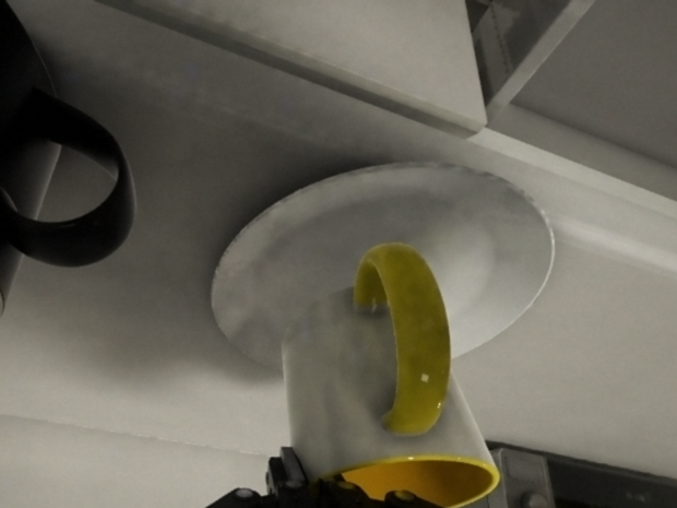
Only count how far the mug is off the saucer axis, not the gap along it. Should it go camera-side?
No.
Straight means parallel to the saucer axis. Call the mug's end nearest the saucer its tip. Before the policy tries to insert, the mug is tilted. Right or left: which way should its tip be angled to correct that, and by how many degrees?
Right, 10 degrees
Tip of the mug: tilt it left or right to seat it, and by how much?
Right by 10°
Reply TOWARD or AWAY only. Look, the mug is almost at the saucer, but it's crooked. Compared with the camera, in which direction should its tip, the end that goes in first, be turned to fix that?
TOWARD
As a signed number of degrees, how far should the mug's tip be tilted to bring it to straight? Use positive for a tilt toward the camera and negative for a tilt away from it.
+11°
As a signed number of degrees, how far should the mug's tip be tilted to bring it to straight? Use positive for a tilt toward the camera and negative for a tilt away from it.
+11°
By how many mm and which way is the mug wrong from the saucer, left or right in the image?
3.1 mm left
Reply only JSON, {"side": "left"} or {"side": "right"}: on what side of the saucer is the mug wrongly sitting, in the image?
{"side": "left"}
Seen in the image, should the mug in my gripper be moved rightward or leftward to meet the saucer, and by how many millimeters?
Rightward, 3.1 mm
